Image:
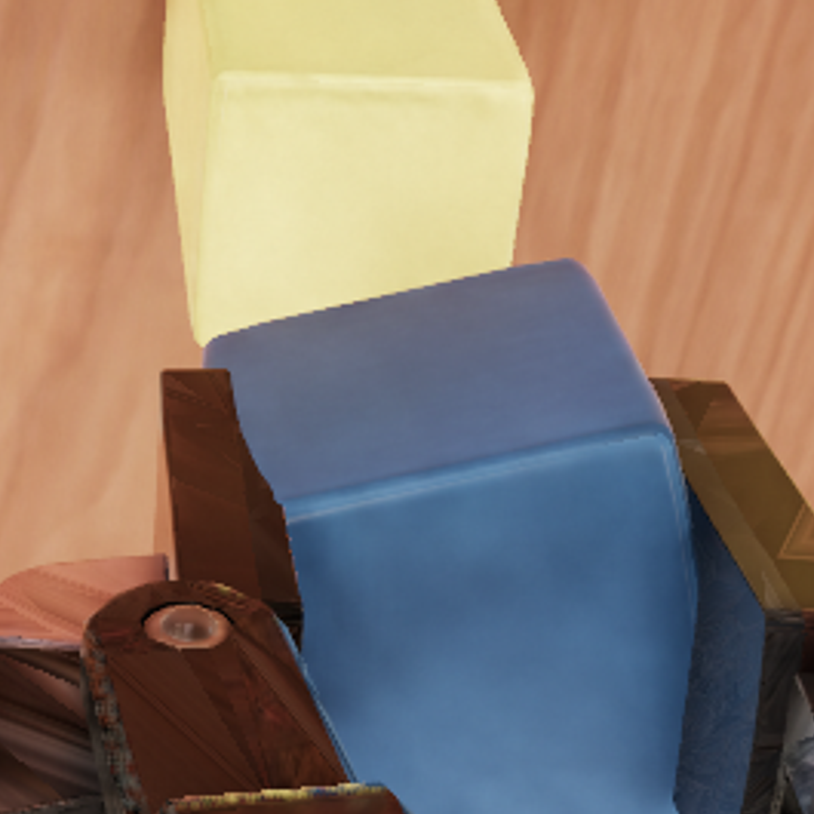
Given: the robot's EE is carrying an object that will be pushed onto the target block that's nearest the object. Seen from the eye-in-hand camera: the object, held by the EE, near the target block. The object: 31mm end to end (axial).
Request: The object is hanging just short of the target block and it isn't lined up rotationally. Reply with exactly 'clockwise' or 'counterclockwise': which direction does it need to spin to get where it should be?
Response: clockwise
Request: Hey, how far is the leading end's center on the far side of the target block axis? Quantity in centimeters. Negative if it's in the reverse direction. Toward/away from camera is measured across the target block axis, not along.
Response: 0.2
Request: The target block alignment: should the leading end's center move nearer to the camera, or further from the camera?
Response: nearer
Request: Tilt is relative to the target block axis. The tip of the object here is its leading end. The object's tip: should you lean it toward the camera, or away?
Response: toward
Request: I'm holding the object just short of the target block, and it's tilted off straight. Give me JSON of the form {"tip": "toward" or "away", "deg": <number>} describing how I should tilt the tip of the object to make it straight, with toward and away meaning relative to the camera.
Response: {"tip": "toward", "deg": 8}
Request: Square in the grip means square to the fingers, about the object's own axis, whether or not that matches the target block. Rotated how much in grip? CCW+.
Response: +15°
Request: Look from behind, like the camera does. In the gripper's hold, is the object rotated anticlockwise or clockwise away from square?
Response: It's rotated anticlockwise by 15 degrees.
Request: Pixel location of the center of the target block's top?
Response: (360, 226)
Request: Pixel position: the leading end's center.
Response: (420, 461)
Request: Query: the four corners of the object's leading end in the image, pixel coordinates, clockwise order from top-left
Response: (191, 328), (582, 244), (640, 588), (271, 660)
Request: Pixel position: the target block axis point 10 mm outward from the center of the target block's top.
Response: (375, 281)
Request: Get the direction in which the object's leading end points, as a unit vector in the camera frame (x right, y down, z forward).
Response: [0.01, -0.38, 0.93]
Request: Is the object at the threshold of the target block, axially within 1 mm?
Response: no
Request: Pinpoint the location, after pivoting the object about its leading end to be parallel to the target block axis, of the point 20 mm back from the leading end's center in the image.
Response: (463, 622)
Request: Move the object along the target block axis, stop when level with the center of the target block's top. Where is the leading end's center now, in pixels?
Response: (365, 248)
